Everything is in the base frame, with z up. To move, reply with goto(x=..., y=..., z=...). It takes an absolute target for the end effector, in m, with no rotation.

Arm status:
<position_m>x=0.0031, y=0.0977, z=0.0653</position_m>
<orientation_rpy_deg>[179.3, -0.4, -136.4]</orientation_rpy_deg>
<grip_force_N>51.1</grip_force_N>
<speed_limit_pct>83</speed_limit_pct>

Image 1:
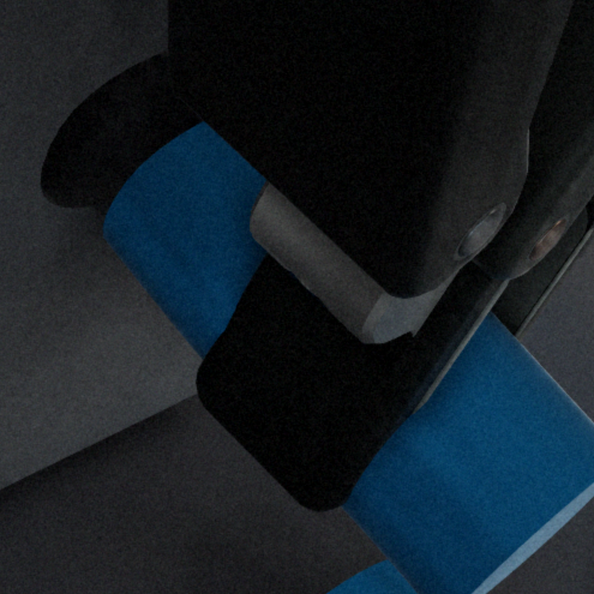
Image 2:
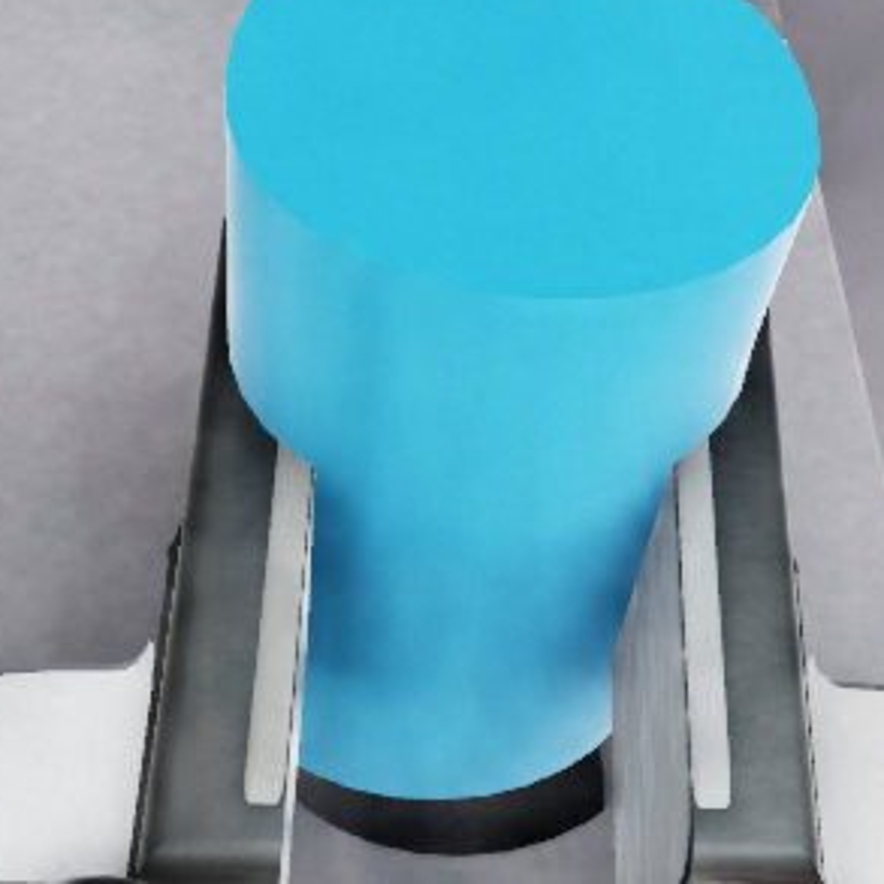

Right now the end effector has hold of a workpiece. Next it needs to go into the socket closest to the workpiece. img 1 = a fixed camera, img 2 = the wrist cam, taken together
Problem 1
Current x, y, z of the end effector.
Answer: x=0.0031, y=0.0977, z=0.0653
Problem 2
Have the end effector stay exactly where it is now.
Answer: goto(x=0.0031, y=0.0977, z=0.0653)
